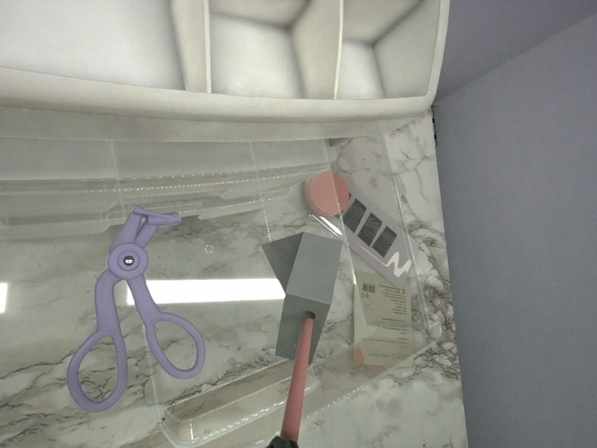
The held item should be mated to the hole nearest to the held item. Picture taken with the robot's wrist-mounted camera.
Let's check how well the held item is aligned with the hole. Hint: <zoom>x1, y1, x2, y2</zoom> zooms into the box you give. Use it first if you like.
<zoom>250, 300, 350, 400</zoom>
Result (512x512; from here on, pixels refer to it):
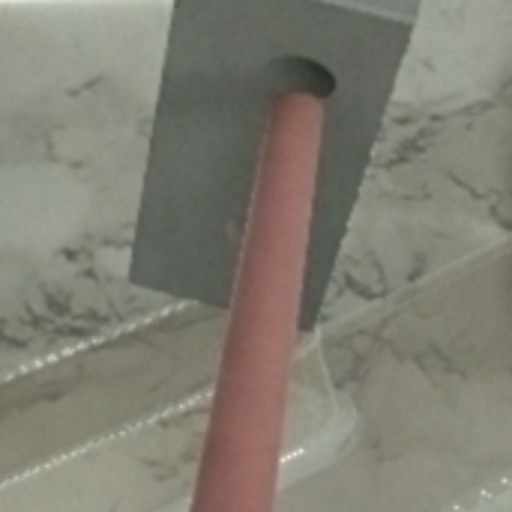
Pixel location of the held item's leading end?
(298, 100)
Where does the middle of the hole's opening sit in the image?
(299, 77)
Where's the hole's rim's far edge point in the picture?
(295, 98)
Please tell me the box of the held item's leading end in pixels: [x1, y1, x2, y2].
[272, 85, 324, 115]
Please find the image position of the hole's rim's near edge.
(304, 57)
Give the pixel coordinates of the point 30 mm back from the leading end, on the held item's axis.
(245, 427)
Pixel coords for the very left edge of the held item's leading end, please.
(272, 95)
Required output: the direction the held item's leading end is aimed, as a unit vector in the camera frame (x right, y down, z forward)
[0.16, -0.66, 0.73]
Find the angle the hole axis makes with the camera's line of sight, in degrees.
57°
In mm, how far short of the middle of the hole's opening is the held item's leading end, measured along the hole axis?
1.3 mm
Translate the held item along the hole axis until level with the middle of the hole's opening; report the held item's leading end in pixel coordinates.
(301, 88)
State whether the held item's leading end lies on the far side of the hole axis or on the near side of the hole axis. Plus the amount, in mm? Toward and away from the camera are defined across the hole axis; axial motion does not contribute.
Far side, 1.5 mm
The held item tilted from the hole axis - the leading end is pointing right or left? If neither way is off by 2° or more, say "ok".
Left
